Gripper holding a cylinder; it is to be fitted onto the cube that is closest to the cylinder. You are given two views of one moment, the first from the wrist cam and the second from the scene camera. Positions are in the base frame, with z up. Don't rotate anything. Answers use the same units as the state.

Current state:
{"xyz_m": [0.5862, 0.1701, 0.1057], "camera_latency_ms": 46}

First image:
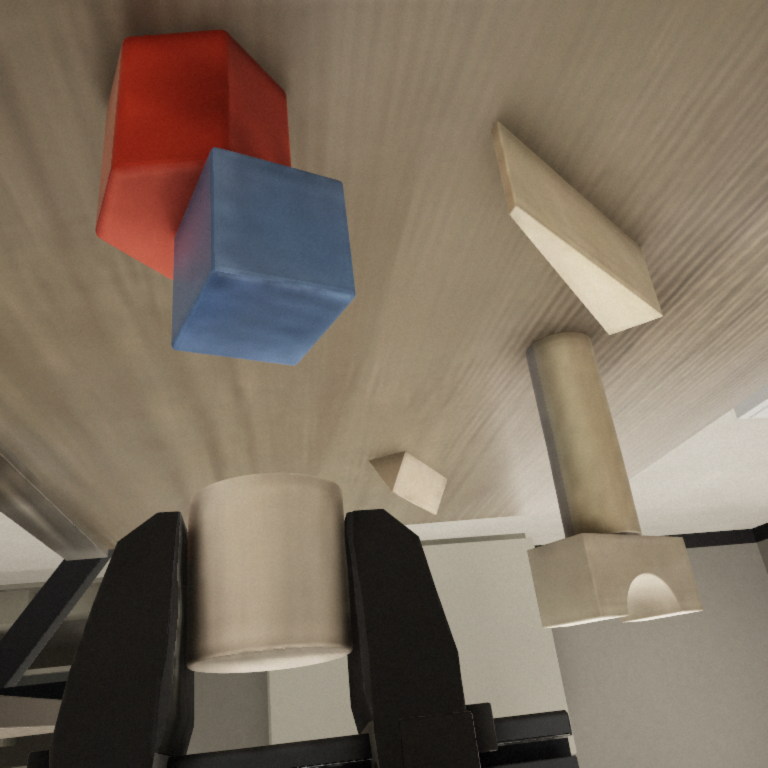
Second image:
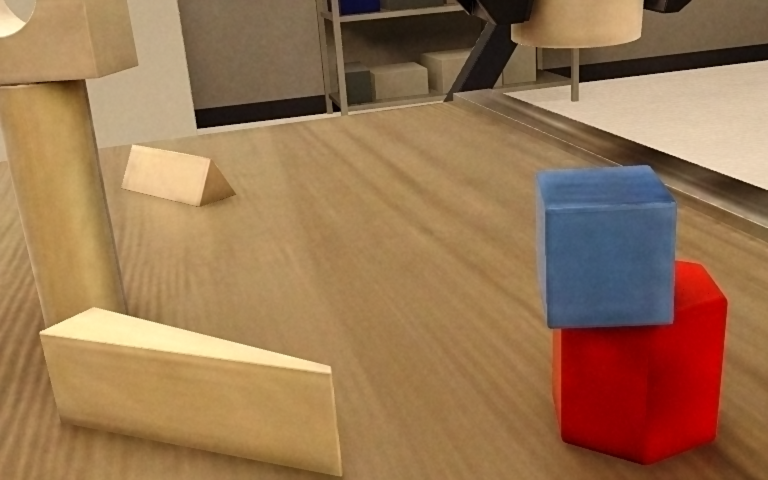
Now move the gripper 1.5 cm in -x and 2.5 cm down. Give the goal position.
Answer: [0.5712, 0.1701, 0.0807]

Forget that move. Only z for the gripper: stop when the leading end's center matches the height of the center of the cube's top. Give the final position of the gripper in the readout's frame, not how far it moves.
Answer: [0.5862, 0.1701, 0.0740]
